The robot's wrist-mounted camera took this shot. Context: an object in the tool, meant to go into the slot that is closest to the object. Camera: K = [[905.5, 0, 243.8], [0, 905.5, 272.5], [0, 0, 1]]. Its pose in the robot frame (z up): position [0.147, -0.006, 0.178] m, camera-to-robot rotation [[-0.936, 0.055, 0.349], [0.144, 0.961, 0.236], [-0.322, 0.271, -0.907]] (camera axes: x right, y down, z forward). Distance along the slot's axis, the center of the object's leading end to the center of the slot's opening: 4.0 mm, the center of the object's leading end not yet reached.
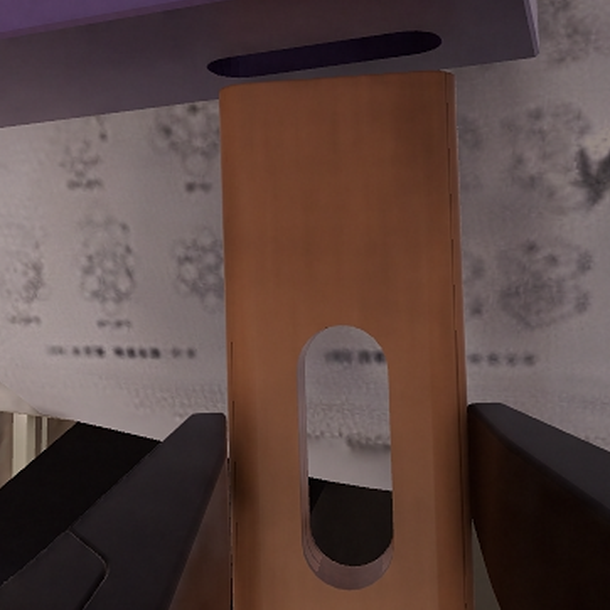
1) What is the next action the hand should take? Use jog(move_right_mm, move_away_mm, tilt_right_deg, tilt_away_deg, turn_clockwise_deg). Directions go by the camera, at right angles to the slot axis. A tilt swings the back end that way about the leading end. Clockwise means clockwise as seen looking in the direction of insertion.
jog(-1.6, 0.2, 1, 0, -11)
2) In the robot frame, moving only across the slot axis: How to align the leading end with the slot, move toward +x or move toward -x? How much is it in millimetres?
2 mm +x
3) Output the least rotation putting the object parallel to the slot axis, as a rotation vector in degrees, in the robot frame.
[0, 0, 1]
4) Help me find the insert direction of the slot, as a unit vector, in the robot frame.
[0.00, -0.95, -0.30]
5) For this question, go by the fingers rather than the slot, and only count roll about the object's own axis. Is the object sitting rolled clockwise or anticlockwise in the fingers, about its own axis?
Anticlockwise
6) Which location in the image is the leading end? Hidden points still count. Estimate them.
(335, 86)
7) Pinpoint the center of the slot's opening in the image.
(320, 56)
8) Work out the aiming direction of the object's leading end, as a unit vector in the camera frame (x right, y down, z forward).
[-0.03, -1.00, 0.04]
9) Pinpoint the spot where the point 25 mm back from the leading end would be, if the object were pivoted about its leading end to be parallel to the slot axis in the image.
(344, 289)
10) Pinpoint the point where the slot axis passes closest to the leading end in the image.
(322, 87)
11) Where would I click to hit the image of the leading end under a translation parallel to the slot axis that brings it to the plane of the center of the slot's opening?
(333, 54)
